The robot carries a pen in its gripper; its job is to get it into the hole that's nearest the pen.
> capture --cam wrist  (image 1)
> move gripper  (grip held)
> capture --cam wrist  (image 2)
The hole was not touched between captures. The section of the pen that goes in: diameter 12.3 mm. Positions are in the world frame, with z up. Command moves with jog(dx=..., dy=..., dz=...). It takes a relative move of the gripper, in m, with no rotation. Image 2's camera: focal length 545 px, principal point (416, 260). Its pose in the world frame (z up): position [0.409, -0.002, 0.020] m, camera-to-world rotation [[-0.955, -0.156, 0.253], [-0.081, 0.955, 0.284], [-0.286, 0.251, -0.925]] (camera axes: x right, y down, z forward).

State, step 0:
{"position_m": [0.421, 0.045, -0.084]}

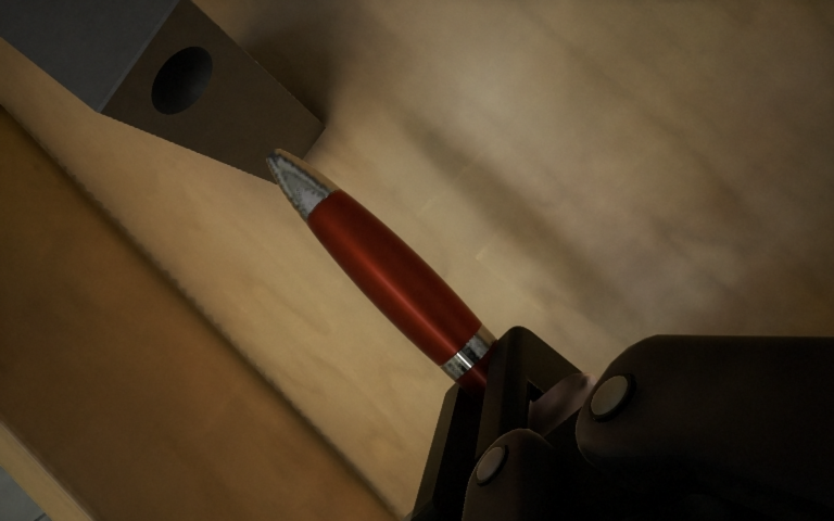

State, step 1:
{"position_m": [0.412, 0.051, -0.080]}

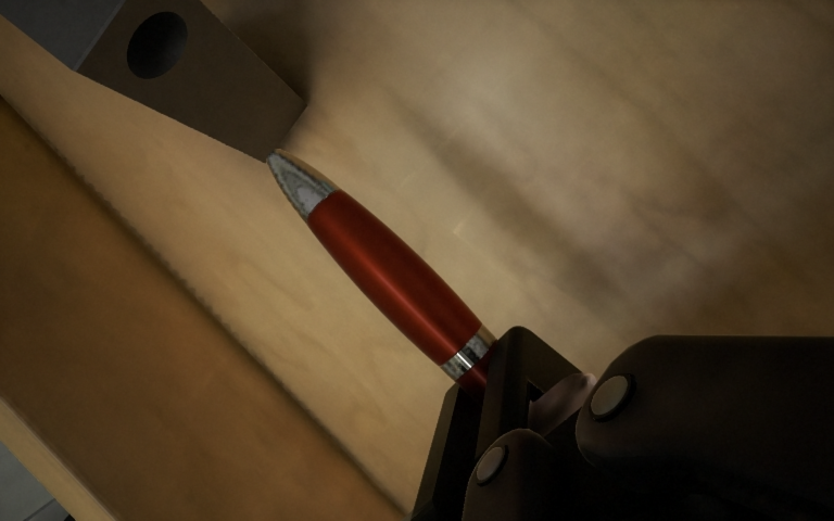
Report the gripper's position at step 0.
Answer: [0.421, 0.045, -0.084]
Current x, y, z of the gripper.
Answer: [0.412, 0.051, -0.080]
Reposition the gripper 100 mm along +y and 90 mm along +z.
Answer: jog(dx=0.000, dy=0.100, dz=0.090)
